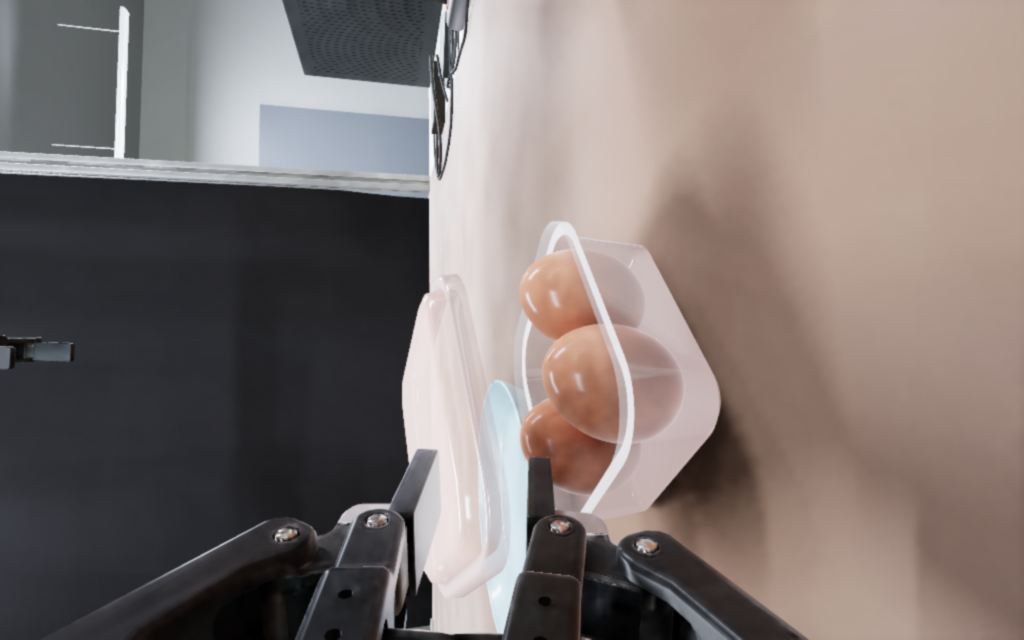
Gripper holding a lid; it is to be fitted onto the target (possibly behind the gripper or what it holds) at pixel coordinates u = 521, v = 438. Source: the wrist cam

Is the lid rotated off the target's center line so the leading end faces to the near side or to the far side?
Far side
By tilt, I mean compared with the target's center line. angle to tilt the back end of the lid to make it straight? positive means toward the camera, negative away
-6°
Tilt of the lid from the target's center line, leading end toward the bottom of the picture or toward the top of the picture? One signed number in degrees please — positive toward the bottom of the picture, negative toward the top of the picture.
-3
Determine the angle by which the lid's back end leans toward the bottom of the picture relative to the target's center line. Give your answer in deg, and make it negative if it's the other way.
3
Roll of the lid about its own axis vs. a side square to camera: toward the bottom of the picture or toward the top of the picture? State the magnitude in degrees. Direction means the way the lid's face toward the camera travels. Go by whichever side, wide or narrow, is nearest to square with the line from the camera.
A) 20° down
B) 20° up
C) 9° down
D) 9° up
B
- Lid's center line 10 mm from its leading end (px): (428, 440)
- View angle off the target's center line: 76°
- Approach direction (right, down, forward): [0.97, 0.00, 0.23]
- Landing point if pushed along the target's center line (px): (521, 434)
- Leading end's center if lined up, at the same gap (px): (454, 442)
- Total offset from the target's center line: 2 mm
